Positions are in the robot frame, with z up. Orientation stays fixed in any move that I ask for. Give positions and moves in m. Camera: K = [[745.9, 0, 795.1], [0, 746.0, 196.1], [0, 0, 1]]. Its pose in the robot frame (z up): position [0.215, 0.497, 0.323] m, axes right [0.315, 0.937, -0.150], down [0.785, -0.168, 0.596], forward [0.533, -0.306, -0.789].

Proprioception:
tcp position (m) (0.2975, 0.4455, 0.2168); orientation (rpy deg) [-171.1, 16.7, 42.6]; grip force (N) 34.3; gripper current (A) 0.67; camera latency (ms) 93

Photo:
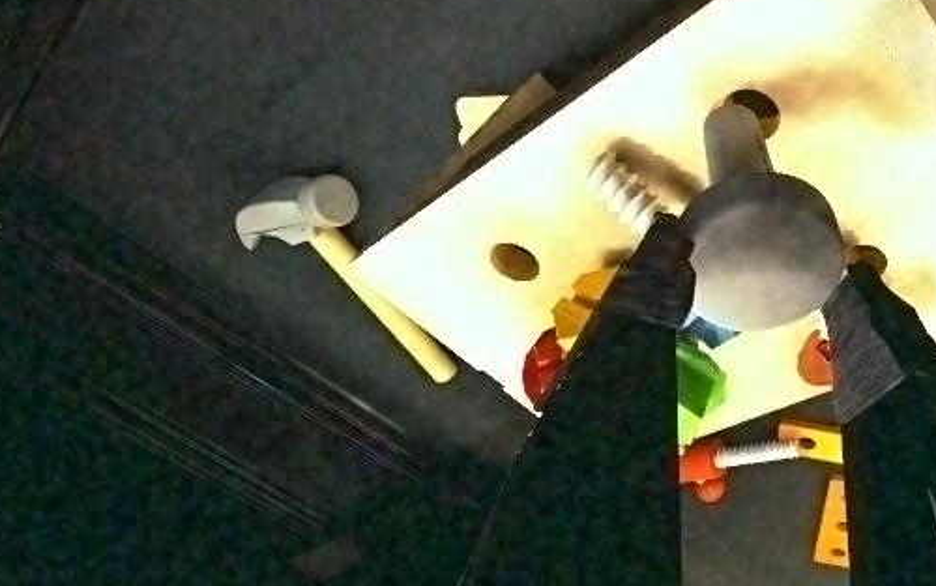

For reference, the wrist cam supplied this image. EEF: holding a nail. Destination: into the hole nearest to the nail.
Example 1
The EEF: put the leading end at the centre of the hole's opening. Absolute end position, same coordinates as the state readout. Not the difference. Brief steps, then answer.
Now at (0.2975, 0.4455, 0.2168)
Move by (0.0009, 0.0035, -0.0061)
x: 0.2975 + 0.0009 = 0.2984
y: 0.4455 + 0.0035 = 0.4490
z: 0.2168 - 0.0061 = 0.2107
Answer: (0.2984, 0.4490, 0.2107)
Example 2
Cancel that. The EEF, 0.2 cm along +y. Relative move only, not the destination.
(0.0000, 0.0020, 0.0000)
